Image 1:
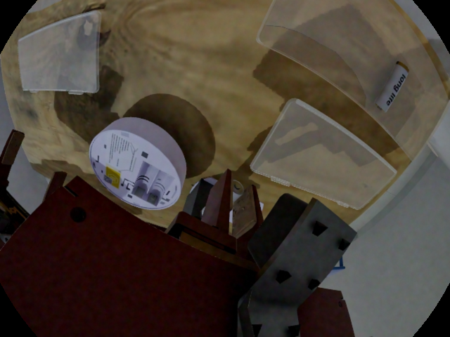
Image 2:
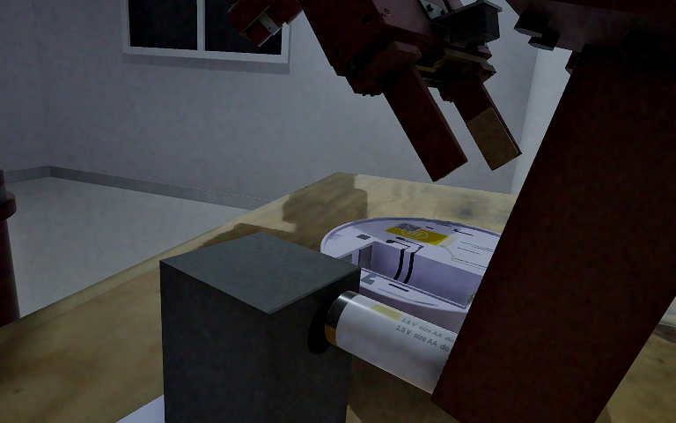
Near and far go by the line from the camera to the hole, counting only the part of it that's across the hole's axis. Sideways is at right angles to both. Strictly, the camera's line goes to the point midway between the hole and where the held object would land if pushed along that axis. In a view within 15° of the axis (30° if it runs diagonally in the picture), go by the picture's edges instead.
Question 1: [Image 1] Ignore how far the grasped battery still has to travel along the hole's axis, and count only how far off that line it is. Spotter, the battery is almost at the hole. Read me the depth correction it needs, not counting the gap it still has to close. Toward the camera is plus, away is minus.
-4.0 mm
